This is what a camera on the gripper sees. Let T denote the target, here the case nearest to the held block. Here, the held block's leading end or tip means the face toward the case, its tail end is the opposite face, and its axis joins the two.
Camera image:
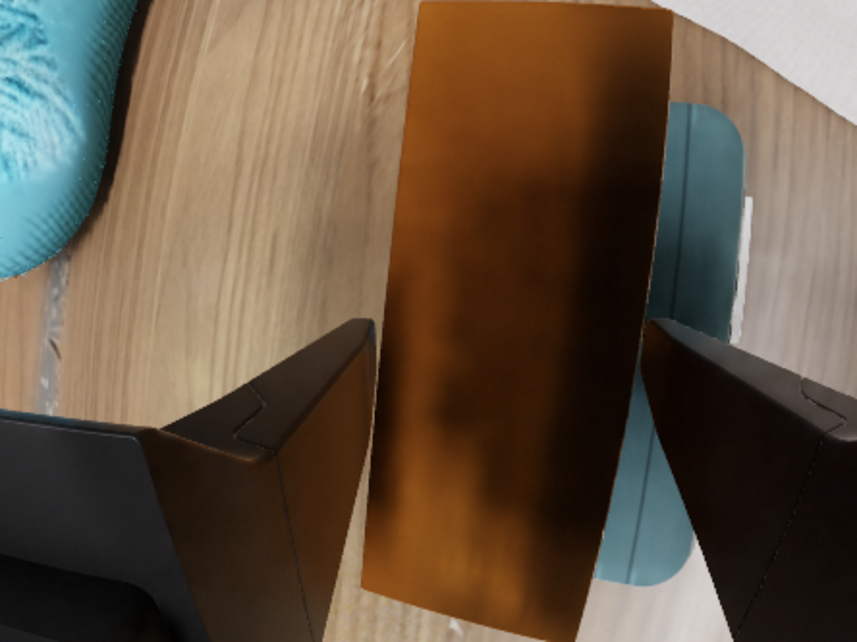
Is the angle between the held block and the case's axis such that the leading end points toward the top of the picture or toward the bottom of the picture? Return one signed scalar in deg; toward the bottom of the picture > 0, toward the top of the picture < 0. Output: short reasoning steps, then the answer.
Leading end at (549, 309)
30 mm back along its center line: (517, 331)
If it were straight, that would be at (513, 306)
The difference has a component of 25.4 px toward the bottom of the picture
At about 6.12 px/mm, that's 25.4 / 6.12 = 4.2 mm
Its tail end leans asin(4.2 / 30) = 8° that way, so its leading end points toward the top of the picture
So: -8
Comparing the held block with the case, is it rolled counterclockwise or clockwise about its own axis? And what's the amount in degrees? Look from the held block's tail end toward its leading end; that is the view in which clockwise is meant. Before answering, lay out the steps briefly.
Across its leading end, its midline runs from (515, 529) to (576, 64)
Matched to the case, that would run from (521, 530) to (570, 63)
So it's rolled about 1° clockwise
So: clockwise, 1°
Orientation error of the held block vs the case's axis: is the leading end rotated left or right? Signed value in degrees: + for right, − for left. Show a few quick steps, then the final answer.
Leading end at (549, 309)
30 mm back along its center line: (517, 331)
If it were straight, that would be at (513, 306)
The difference has a component of 3.5 px right
At about 5.92 px/mm, that's 3.5 / 5.92 = 0.6 mm
Its tail end leans asin(0.6 / 30) = 1° that way, so its leading end points left
So: -1
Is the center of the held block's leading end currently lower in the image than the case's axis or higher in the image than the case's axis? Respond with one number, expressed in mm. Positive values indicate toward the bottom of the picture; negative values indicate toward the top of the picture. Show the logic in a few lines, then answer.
Leading end at (549, 309), case at (554, 332)
Gap along the axis ≈ 10.0 mm
Pushed straight on, it lands at (558, 310)
Its miss has a component of 22.2 px toward the top of the picture
Scale that way ≈ 4.45 px/mm
Offset = 22.2 / 4.45 = 5.0 mm
So: -5.0
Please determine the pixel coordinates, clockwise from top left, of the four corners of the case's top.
(443, 99), (729, 114), (664, 581), (387, 519)
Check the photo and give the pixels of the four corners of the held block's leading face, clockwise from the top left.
(485, 59), (672, 72), (600, 547), (433, 509)
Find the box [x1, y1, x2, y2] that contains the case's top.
[387, 99, 729, 581]
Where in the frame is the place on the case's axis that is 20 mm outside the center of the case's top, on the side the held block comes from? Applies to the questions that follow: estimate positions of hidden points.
(535, 334)
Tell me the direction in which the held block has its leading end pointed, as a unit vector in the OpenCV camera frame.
[0.33, -0.04, 0.94]
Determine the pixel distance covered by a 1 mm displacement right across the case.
4.4
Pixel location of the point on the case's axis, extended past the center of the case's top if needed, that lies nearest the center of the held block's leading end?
(545, 333)
